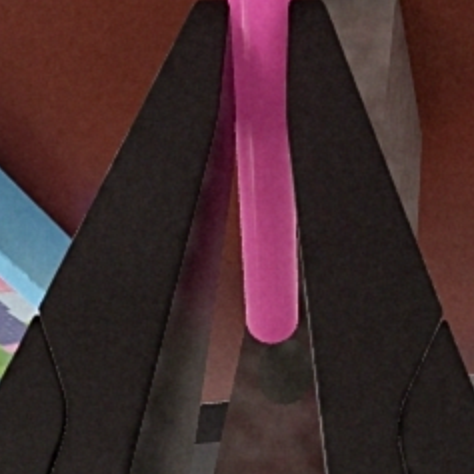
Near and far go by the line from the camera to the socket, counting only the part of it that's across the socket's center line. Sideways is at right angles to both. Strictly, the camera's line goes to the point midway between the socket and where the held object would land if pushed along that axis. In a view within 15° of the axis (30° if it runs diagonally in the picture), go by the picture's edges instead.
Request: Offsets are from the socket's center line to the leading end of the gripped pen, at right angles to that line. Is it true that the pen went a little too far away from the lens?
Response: Yes
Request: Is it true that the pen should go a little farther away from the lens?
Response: No
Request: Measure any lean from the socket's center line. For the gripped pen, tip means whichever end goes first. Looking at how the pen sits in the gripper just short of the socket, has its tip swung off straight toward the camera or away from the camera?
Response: Its tip has swung 6° toward the camera.
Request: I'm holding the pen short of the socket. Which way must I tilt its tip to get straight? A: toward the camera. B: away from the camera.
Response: B
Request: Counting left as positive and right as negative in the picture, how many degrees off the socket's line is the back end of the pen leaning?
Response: -14°
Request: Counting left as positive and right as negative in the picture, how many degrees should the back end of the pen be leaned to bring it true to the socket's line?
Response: 14°
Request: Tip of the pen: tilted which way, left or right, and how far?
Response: 14° to the left
